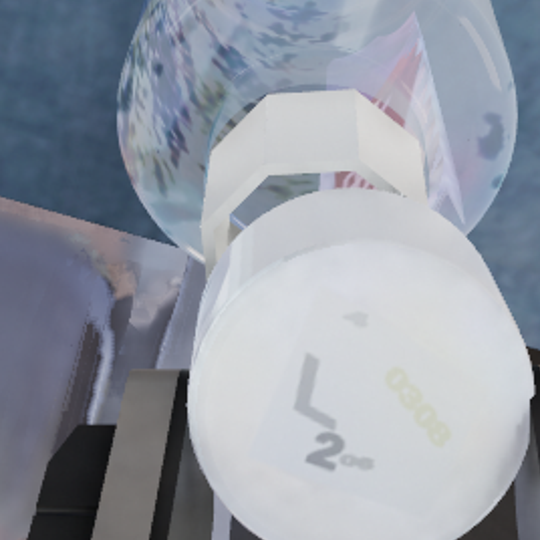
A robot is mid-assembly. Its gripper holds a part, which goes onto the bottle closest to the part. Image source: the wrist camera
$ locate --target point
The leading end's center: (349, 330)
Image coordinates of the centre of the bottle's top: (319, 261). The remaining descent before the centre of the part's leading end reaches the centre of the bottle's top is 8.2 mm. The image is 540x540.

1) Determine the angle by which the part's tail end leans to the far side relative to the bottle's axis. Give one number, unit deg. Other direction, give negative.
-15

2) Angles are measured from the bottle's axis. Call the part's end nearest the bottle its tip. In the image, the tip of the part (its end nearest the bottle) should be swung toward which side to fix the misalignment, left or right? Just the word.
right

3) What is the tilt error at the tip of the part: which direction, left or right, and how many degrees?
Left, 3°

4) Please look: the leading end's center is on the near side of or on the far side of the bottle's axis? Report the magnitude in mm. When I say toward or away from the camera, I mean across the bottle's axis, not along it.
Far side, 3.6 mm

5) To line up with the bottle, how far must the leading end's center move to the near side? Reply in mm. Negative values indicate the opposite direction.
+3.6
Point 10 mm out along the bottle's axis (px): (319, 313)
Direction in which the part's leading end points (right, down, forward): [-0.02, -0.19, 0.98]
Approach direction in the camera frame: [0.02, -0.45, 0.89]
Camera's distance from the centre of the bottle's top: 15.6 cm
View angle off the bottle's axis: 34°
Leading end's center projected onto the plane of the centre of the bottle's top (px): (347, 287)
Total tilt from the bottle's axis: 16°
